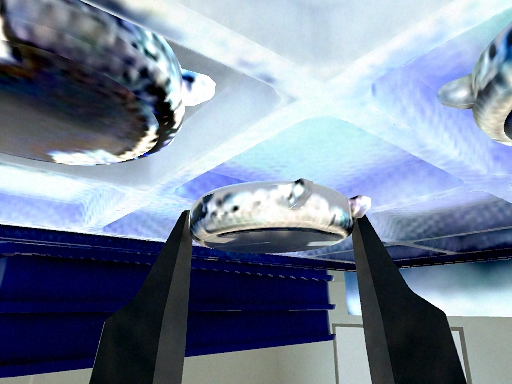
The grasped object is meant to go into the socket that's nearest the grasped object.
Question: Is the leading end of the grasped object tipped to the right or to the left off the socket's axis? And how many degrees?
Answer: left, 1.1°

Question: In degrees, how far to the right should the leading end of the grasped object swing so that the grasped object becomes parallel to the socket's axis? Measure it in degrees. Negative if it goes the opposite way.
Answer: 1.1

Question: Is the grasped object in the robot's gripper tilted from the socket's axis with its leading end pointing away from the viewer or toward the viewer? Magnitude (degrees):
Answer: away, 0.1°

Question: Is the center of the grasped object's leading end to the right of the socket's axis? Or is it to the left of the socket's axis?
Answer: left

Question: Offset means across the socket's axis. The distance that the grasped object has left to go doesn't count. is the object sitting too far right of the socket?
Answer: no

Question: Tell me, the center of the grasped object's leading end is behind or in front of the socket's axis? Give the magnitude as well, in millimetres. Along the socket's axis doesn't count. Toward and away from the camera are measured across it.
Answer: behind, 4 mm

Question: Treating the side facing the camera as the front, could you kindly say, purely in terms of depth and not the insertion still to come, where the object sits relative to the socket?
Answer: Behind it

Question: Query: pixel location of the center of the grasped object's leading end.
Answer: [270, 200]

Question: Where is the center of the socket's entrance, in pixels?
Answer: [312, 190]

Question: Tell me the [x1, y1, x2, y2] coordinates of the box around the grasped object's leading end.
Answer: [196, 175, 344, 217]

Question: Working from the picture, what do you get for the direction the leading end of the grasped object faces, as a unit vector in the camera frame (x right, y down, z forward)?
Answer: [-0.02, -0.95, 0.31]

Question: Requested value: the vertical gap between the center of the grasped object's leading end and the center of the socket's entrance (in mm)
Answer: 1 mm

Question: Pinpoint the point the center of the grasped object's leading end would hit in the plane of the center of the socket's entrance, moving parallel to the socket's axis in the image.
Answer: [270, 195]

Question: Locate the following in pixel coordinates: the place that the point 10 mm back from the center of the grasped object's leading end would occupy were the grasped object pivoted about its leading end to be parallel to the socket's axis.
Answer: [270, 234]

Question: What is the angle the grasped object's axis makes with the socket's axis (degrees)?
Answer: 1.1°
